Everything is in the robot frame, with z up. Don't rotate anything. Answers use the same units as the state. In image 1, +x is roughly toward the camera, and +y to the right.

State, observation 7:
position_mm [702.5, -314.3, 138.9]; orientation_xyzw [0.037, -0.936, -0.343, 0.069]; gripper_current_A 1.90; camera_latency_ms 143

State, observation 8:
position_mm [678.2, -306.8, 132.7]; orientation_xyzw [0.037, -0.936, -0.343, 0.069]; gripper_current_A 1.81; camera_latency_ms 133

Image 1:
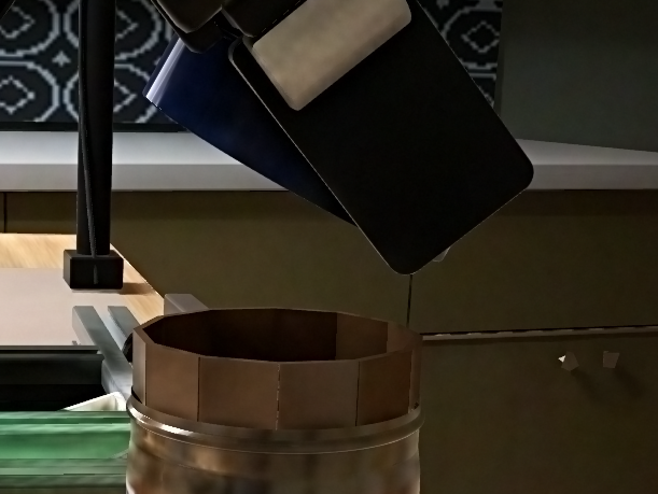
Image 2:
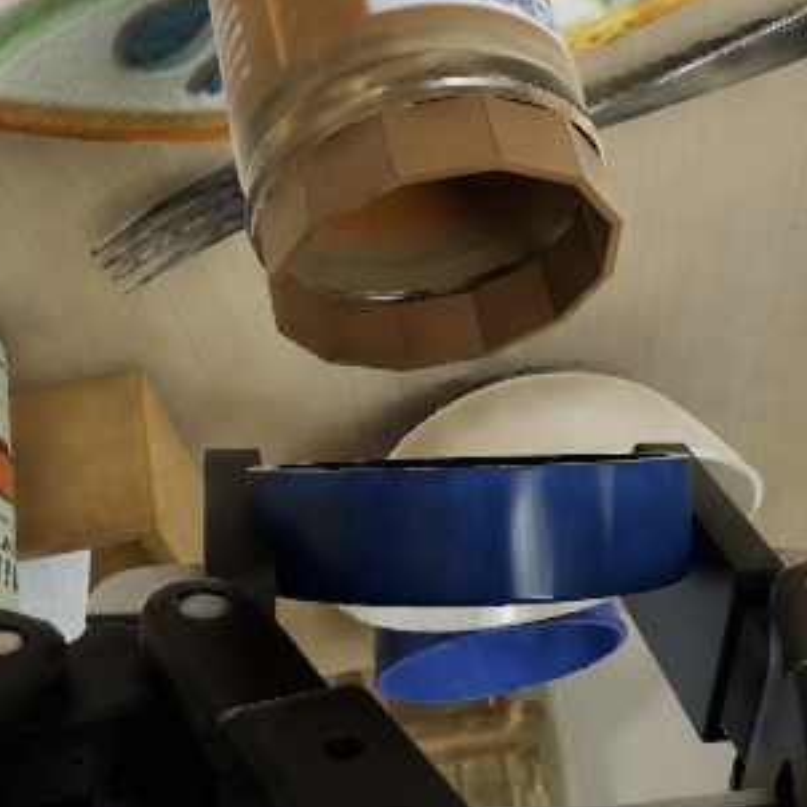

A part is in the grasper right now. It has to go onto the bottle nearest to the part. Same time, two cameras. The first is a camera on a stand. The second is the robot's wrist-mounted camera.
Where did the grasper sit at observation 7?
[702.5, -314.3, 138.9]

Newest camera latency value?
133 ms
